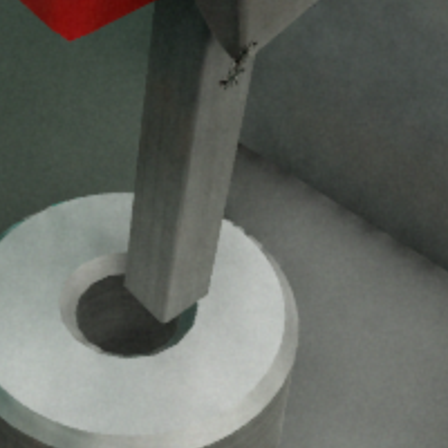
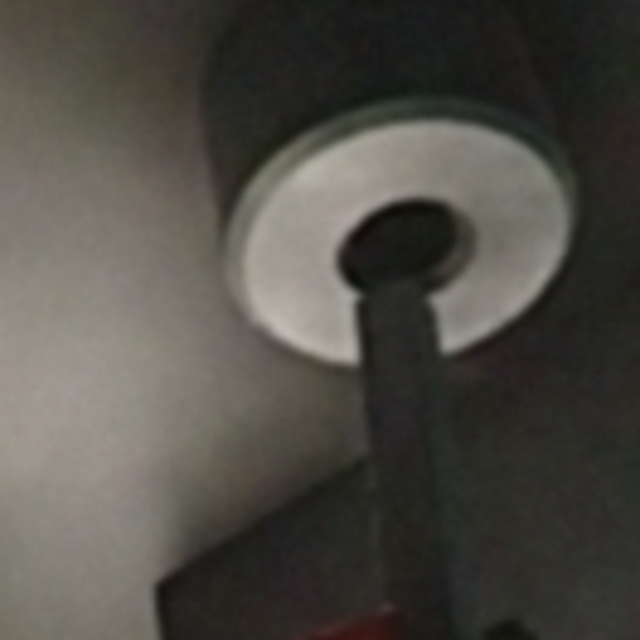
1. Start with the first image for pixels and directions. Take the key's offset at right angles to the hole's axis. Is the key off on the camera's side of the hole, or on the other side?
the camera's side

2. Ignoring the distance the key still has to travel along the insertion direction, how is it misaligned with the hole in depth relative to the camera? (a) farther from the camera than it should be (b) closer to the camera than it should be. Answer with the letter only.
b

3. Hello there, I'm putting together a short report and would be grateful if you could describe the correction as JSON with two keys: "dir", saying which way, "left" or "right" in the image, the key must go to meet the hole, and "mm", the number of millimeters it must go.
{"dir": "left", "mm": 5}

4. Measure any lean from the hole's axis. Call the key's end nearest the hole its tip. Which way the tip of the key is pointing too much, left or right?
It points too much to the left.

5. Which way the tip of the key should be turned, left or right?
It should be turned to the right.

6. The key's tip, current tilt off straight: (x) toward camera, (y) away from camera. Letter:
y
